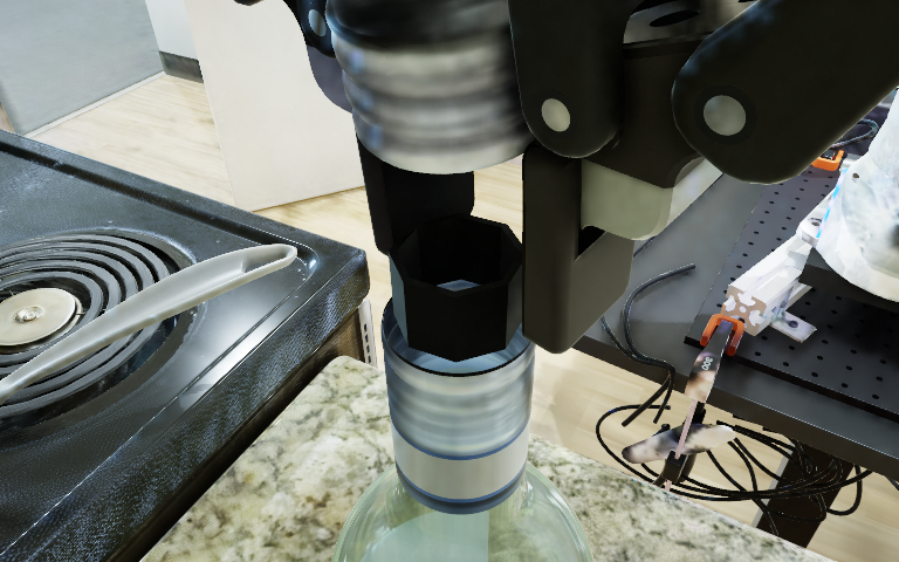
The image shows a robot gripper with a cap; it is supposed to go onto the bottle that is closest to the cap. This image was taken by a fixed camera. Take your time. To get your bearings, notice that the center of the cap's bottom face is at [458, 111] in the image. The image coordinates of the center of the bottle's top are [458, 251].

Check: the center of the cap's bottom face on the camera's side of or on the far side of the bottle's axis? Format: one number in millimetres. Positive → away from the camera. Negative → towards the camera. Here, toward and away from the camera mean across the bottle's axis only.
-5.3
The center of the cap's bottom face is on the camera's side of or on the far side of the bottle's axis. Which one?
Camera's side
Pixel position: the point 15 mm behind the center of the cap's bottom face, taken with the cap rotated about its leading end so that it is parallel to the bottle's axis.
[457, 1]
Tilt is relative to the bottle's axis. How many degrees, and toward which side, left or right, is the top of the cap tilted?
6 degrees, left
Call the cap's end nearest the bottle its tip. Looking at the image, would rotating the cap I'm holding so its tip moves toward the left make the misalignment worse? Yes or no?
No
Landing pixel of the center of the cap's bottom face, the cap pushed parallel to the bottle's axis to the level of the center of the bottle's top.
[460, 270]
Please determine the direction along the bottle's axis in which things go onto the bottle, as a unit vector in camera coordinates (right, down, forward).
[0.02, 0.78, 0.63]
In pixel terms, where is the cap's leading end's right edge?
[564, 99]
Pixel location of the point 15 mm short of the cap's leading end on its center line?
[444, 8]
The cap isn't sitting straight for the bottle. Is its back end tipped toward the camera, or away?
Toward
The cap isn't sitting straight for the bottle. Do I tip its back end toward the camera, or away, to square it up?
Away
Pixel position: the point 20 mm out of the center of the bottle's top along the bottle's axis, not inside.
[457, 148]
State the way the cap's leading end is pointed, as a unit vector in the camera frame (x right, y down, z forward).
[0.13, 0.69, 0.72]
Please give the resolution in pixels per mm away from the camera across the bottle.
3.4
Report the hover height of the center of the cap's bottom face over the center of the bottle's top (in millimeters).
28.7 mm
